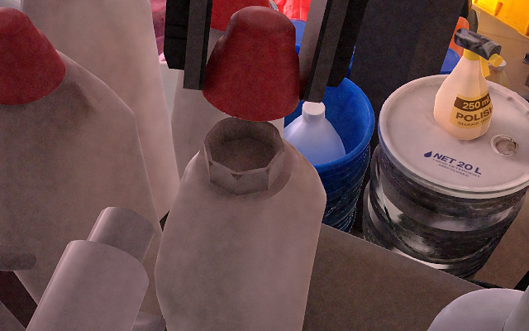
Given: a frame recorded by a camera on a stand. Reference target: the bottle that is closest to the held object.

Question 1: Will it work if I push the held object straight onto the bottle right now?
No. Tilt the held object's top 10° left and 8° toward the camera, pivoting on its leading end. Shift the held object 2.2 mm left and 14.9 mm toward the camera. Then push it straight on.
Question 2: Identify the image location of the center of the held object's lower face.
[249, 91]
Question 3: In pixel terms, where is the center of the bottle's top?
[243, 143]
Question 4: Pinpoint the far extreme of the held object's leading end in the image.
[248, 64]
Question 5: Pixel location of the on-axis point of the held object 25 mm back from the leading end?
[262, 27]
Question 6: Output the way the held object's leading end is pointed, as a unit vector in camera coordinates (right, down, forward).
[-0.18, 0.73, 0.66]
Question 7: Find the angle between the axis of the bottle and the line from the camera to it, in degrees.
42°
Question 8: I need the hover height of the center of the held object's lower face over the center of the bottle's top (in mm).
10.2 mm
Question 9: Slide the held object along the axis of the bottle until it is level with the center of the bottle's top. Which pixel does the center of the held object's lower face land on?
[249, 112]
